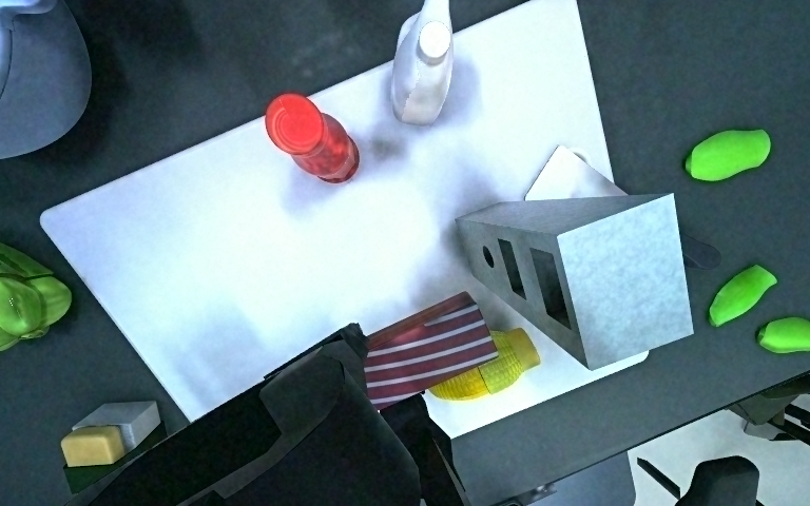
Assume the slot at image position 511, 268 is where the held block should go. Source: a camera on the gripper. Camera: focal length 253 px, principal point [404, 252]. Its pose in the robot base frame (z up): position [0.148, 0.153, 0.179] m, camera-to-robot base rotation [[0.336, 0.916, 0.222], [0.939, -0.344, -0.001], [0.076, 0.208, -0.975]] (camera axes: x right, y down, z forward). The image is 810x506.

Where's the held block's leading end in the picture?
[483, 322]
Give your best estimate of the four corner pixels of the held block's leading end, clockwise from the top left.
[466, 289], [476, 300], [500, 357], [489, 340]
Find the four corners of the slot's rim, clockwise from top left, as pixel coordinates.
[497, 238], [510, 241], [527, 301], [512, 291]
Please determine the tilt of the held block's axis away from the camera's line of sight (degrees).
84°
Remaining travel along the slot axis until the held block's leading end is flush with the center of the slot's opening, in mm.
21 mm
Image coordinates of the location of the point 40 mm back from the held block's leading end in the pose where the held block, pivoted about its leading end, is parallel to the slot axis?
[385, 358]
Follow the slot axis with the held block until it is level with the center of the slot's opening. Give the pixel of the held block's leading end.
[535, 303]
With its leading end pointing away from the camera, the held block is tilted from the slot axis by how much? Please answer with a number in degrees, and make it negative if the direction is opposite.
-4
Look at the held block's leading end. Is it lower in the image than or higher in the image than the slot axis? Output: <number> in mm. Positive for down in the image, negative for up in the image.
16
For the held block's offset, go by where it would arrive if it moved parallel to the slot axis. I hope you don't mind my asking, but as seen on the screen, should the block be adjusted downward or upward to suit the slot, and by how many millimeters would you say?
Upward, 16 mm
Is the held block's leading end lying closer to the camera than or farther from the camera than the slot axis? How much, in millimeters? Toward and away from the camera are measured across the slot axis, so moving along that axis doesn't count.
closer, 6 mm
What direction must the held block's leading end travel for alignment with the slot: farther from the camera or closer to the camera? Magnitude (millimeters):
farther, 6 mm
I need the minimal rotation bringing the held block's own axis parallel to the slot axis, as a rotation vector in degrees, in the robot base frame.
[-1, 0, -6]
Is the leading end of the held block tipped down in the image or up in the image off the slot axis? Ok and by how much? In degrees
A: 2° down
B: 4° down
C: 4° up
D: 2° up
C
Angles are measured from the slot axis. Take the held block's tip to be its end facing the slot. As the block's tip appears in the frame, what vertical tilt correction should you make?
Tip tilted down
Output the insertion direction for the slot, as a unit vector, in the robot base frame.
[0.00, 1.00, 0.00]
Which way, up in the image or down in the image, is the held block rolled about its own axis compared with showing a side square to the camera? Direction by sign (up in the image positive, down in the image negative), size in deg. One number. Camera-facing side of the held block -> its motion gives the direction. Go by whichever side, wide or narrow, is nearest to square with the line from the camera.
-33
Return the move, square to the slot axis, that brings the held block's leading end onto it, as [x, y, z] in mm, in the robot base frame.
[-10.8, 0.0, -13.1]
